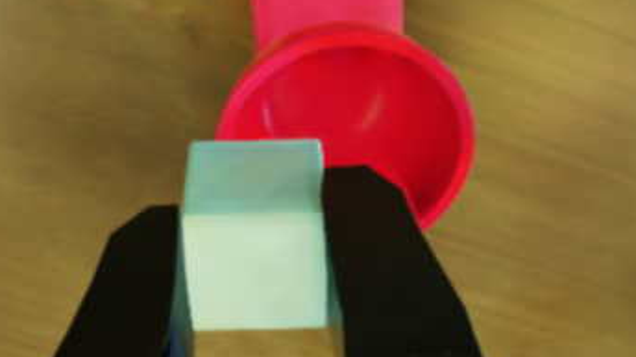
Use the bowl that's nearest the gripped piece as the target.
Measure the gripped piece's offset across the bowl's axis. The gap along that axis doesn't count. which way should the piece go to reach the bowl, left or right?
right
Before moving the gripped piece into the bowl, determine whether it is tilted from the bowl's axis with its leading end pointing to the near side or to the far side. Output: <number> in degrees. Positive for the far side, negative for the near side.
0.0
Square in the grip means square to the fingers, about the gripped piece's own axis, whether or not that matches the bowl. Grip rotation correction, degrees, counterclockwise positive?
+3.1°
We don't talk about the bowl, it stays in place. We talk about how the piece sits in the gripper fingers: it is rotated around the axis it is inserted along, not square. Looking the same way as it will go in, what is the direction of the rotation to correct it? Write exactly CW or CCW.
CCW
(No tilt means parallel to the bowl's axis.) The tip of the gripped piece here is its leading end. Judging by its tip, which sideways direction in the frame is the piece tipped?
Right
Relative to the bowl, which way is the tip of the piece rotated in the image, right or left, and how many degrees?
Right, 3.5 degrees
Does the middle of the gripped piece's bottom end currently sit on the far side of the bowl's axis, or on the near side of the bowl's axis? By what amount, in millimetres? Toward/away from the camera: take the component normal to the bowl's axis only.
4.4 mm to the far side
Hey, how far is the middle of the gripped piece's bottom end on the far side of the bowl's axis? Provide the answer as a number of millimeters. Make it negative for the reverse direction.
4.4
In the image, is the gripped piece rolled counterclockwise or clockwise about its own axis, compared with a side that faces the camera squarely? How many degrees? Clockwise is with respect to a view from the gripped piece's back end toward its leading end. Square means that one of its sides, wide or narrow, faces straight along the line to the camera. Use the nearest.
1.6° counterclockwise
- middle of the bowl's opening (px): (346, 153)
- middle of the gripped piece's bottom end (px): (256, 194)
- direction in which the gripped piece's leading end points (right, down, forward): [-0.01, -0.46, 0.89]
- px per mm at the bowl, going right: 5.6
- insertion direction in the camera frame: [-0.07, -0.45, 0.89]
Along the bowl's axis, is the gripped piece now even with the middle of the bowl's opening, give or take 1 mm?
yes
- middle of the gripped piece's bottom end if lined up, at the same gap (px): (347, 156)
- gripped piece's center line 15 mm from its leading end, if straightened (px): (261, 243)
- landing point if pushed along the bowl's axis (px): (256, 191)
